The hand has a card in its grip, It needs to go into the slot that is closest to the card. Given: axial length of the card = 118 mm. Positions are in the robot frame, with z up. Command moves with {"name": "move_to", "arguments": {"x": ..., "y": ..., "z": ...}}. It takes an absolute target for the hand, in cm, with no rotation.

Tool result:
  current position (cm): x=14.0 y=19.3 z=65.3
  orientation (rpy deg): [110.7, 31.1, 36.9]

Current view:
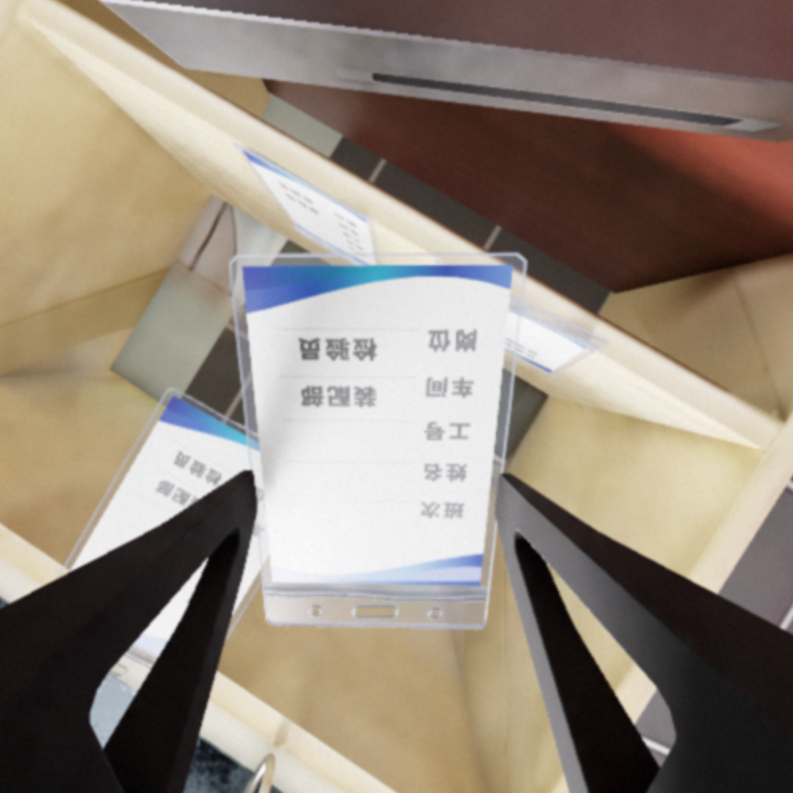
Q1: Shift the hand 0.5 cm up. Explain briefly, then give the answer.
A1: Now at x=14.0 y=19.3 z=65.3
Move by x=0.0 y=0.0 z=0.5
x: 14.0 + 0.0 = 14.0
y: 19.3 + 0.0 = 19.3
z: 65.3 + 0.5 = 65.8
=> {"name": "move_to", "arguments": {"x": 14.0, "y": 19.3, "z": 65.8}}
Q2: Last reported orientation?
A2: [110.7, 31.1, 36.9]
